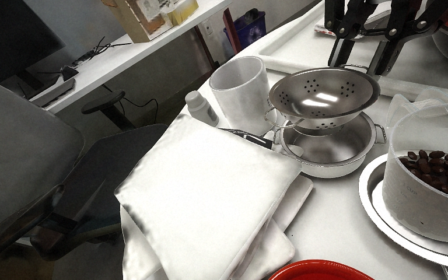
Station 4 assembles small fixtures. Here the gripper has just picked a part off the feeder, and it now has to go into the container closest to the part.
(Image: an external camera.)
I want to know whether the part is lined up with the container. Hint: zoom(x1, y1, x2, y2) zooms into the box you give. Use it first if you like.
zoom(260, 70, 420, 230)
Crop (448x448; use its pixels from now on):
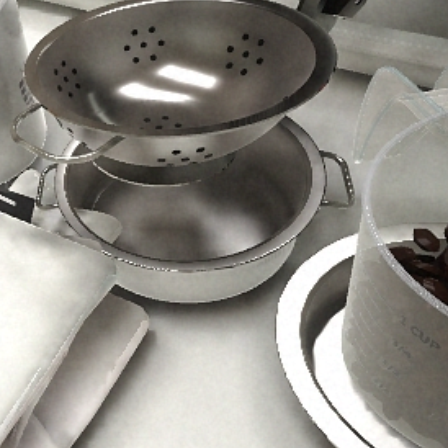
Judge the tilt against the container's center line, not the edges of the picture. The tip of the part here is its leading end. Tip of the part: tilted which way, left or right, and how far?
4.3° to the left
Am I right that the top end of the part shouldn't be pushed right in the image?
Yes
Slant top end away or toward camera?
toward
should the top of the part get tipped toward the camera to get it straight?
yes
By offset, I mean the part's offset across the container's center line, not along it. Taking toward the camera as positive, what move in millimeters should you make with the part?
3.3 mm
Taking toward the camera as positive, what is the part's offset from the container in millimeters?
-3.3 mm
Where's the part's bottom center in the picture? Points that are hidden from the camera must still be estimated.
x=158, y=141
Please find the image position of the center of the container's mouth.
x=176, y=170
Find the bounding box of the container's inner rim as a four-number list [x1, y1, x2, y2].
[65, 97, 309, 260]
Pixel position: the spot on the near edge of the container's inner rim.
x=180, y=260
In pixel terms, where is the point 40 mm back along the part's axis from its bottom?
x=163, y=54
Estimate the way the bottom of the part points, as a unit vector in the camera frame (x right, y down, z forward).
[0.26, 0.73, 0.63]
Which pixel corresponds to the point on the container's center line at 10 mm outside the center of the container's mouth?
x=175, y=153
